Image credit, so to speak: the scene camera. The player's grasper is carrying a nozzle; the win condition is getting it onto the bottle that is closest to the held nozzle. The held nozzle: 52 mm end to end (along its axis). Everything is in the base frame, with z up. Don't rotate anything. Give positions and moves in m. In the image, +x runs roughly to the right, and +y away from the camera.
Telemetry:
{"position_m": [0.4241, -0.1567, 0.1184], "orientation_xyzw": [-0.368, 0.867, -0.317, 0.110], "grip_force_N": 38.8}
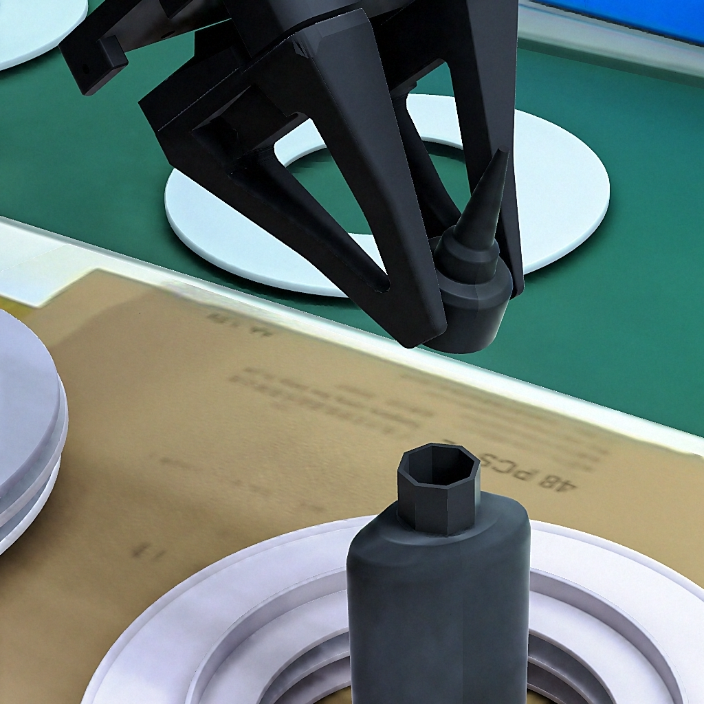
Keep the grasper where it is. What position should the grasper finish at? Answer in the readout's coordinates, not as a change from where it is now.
[0.4241, -0.1567, 0.1184]
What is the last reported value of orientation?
[-0.368, 0.867, -0.317, 0.110]
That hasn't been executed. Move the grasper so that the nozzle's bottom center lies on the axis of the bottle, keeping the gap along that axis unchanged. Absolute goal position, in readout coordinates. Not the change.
[0.4221, -0.1648, 0.1184]
